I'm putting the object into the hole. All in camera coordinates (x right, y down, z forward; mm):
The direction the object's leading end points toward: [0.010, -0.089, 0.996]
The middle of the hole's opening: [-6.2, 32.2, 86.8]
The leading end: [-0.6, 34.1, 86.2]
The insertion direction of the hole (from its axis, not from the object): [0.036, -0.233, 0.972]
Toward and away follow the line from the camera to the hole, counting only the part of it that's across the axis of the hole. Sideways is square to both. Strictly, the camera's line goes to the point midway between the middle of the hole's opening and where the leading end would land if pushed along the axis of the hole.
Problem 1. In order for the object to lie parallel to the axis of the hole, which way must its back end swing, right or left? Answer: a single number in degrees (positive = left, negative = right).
0

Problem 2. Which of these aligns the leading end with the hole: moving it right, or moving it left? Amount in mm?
Left, 5.8 mm

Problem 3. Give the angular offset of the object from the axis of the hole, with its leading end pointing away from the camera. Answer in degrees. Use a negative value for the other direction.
8

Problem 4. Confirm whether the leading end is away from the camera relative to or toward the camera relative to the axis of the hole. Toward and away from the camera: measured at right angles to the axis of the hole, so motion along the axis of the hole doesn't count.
Away
